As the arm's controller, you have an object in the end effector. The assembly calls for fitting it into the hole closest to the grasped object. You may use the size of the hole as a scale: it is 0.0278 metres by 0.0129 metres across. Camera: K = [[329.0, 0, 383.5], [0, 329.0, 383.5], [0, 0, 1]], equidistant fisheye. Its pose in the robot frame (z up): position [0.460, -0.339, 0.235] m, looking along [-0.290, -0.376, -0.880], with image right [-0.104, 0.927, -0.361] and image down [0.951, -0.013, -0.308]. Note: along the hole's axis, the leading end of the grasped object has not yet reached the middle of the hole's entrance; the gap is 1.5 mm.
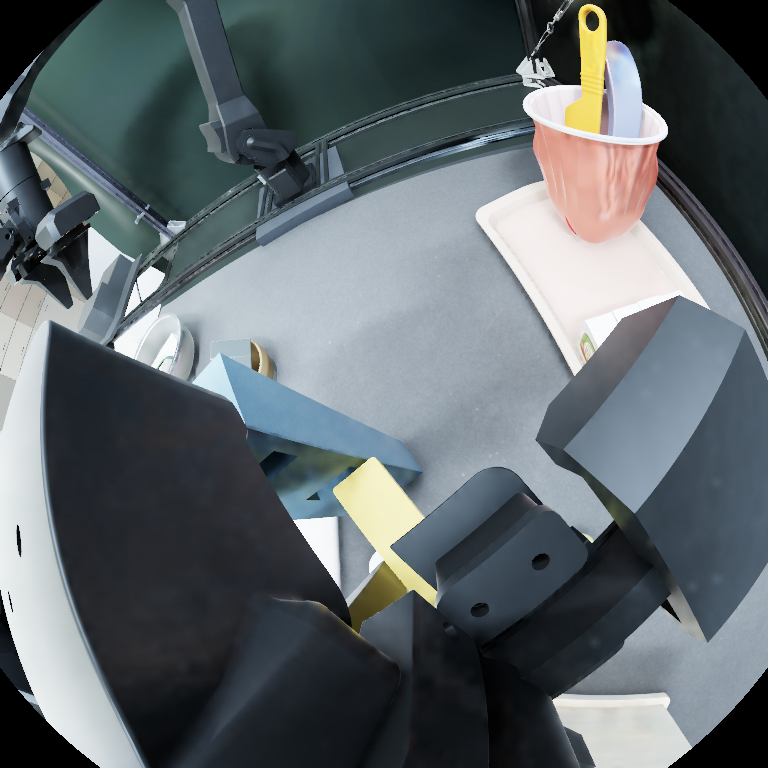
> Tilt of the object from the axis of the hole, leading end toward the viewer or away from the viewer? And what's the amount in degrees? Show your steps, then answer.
If it were straight, the object would be seen about 72° from end-on
It's seen about 74° from end-on
Its rear end leans 74 - 72 = 2° away from the viewer, so its leading end points toward the viewer
Answer: 2° toward
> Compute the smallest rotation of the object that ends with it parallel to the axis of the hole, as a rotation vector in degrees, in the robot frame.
[2, -3, -4]
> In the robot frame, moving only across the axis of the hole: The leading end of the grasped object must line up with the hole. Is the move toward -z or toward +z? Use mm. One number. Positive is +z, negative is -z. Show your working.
Move to the right ≈ -10.9 mm, along [-0.61, 0.70, -0.38]
Move away from the viewer ≈ 2.6 mm, along [0.25, -0.28, -0.93]
z: -10.9 × -0.38 + 2.6 × -0.93 = 1.7 mm
Answer: +1.7
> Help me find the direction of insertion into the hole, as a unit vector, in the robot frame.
[-0.75, -0.66, 0.00]
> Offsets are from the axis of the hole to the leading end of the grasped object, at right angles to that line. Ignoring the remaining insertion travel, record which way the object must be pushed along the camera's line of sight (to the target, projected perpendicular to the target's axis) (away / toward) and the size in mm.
Away, 2.6 mm
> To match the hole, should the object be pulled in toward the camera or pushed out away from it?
Pushed out
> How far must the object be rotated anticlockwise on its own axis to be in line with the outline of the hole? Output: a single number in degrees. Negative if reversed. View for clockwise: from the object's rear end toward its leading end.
+11
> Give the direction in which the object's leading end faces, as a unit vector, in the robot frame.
[-0.70, -0.71, 0.06]
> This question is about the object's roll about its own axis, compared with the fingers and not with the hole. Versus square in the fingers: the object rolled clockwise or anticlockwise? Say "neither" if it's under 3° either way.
Clockwise
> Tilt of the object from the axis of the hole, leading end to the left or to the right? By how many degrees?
5° left
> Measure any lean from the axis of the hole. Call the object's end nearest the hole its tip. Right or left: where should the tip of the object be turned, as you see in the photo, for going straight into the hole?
right
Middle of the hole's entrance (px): (334, 484)
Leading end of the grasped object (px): (355, 473)
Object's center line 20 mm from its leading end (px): (381, 508)
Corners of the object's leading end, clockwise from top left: (331, 489), (373, 455), (378, 459), (338, 490)
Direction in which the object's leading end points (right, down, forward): [-0.60, -0.68, 0.42]
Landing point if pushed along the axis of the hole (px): (353, 471)
